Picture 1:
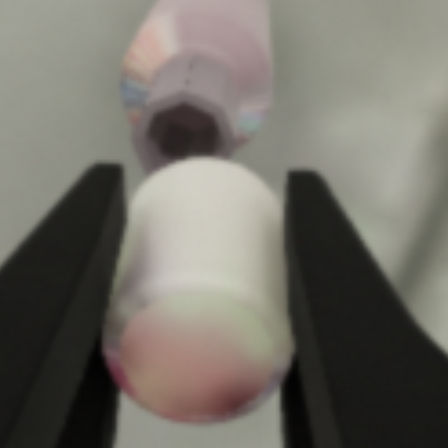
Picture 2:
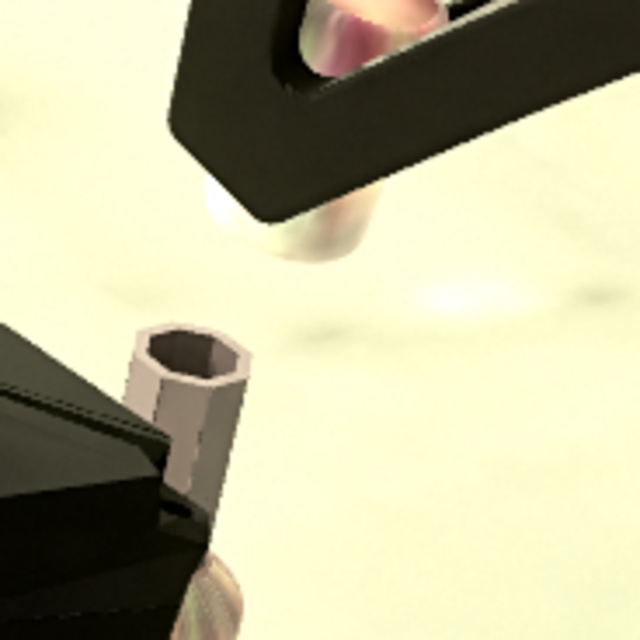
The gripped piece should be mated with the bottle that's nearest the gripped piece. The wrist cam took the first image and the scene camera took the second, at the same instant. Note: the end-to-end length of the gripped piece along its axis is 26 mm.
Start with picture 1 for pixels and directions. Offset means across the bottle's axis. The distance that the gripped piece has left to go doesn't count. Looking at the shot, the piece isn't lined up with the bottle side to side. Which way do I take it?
Left
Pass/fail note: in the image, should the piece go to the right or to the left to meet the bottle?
To the left
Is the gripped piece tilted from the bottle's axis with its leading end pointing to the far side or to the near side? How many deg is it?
7° to the near side
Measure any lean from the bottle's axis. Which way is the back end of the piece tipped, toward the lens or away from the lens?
Away from the lens
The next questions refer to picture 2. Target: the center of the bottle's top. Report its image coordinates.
[193, 353]
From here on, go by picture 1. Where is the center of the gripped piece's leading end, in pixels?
[205, 223]
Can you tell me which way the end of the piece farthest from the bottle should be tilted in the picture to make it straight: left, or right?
Left
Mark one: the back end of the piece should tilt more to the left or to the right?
left
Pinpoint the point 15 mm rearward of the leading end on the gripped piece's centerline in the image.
[201, 293]
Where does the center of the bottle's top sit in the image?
[183, 141]
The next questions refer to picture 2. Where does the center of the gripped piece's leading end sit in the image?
[280, 219]
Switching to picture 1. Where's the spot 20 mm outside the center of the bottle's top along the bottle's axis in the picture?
[171, 194]
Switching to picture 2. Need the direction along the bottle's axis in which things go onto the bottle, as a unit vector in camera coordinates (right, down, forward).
[-0.15, 0.77, 0.62]
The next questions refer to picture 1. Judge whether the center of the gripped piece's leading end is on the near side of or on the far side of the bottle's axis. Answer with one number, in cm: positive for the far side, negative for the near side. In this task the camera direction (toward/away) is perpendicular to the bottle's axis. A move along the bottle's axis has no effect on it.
0.4
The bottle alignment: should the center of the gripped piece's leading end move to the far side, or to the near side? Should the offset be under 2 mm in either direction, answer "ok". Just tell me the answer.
near side
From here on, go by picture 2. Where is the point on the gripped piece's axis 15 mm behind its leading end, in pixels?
[331, 88]
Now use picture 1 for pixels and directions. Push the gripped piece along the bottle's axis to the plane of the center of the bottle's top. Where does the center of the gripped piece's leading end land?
[211, 179]
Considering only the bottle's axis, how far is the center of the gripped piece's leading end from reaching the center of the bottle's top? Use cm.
1.6 cm
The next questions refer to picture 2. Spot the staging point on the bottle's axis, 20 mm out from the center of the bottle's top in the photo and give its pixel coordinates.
[232, 175]
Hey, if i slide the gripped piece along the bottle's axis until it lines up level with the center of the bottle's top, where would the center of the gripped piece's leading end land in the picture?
[248, 358]
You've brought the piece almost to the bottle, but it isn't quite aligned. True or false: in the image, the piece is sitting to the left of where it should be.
False
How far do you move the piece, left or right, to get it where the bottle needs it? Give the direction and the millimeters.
6 mm left
